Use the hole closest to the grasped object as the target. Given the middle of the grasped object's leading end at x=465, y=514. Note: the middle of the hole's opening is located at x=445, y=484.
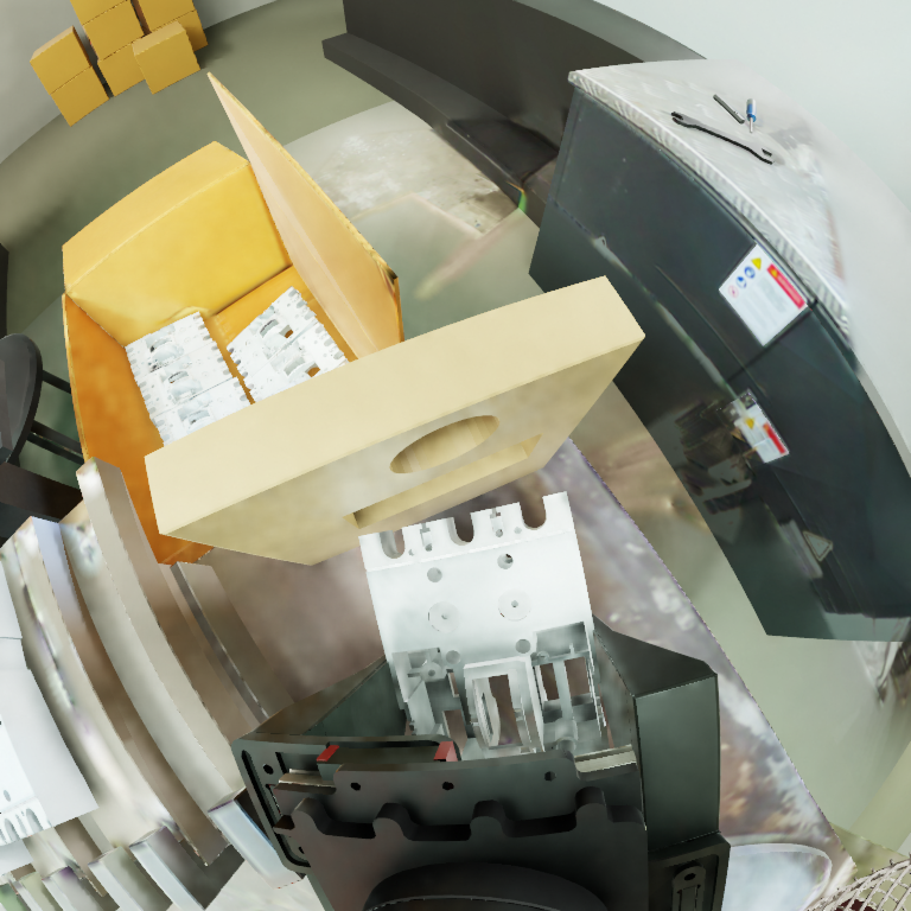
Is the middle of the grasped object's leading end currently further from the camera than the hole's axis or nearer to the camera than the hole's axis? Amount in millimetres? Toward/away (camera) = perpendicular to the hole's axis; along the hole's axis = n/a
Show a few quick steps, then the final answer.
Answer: Leading end at x=465, y=514, hole at x=445, y=484
Gap along the axis ≈ 13.1 mm
Pushed straight in, it lands at x=451, y=483
Its miss has a component of 1.3 px further from the camera
Scale that way ≈ 0.53 px/mm
Offset = 1.3 / 0.53 = 2.5 mm
Final answer: further, 2.5 mm
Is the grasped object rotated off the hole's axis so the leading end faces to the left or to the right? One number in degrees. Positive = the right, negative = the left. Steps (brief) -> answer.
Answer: Leading end at x=465, y=514
50 mm back along its center line: x=493, y=641
If it were straight, that would be at x=520, y=635
The difference has a component of 27.7 px to the left
At about 2.68 px/mm, that's 27.7 / 2.68 = 10.3 mm
Its back end leans asin(10.3 / 50) = 12° that way, so its leading end points to the right
Final answer: 12
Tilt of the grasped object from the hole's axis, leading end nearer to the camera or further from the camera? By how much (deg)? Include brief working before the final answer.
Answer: If it were straight, the grasped object would be seen about 83° from end-on
It's seen about 90° from end-on
Its back end leans 90 - 83 = 7° further from the camera, so its leading end points nearer to the camera
Final answer: nearer, 7 deg
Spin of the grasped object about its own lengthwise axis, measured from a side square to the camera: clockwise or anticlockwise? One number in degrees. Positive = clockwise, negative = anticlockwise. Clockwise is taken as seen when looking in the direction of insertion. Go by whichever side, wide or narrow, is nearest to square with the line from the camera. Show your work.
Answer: Across its leading end, its midline runs from x=373, y=533 to x=564, y=492
Square to the camera, that would run from x=369, y=534 to x=561, y=492
So it's rolled about 10° anticlockwise
Final answer: -10
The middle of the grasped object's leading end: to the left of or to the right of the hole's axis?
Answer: right
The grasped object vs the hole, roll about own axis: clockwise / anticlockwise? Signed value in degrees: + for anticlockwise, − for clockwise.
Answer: 15
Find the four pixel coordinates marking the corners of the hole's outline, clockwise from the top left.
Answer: x=341, y=517, x=544, y=432, x=527, y=457, x=359, y=529
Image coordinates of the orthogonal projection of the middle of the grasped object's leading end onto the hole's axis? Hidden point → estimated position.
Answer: x=459, y=516
